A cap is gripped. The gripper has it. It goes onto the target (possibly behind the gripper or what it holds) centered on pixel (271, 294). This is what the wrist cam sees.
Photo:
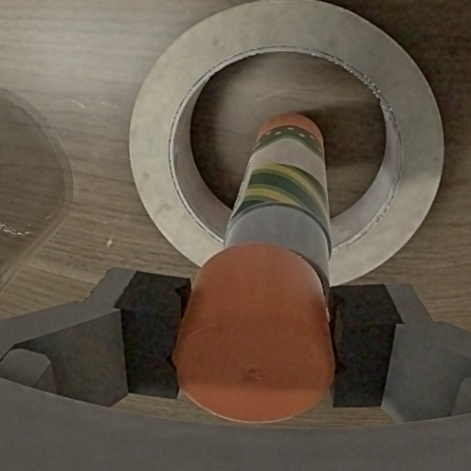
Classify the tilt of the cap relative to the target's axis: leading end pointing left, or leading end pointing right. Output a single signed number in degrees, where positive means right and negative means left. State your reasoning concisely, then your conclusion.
Leading end at (257, 298)
20 mm back along its center line: (253, 359)
If it were straight, that would be at (246, 365)
The difference has a component of 6.4 px right
At about 6.01 px/mm, that's 6.4 / 6.01 = 1.1 mm
Its back end leans asin(1.1 / 20) = 3° that way, so its leading end points left
Answer: -3

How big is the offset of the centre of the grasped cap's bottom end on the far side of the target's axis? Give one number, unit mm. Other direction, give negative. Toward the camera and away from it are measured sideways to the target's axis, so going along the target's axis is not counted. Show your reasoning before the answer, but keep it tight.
Leading end at (257, 298), target at (271, 294)
Gap along the axis ≈ 2.5 mm
Pushed straight on, it lands at (258, 291)
Its miss has a component of 1.3 px toward the camera
Scale that way ≈ 3.61 px/mm
Offset = 1.3 / 3.61 = 0.4 mm
Answer: -0.4

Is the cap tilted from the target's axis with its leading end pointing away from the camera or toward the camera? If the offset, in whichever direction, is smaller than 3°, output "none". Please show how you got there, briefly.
If it were straight, the cap would be seen about 39° from end-on
It's seen about 33° from end-on
Its back end leans 39 - 33 = 6° toward the camera, so its leading end points away from the camera
Answer: away
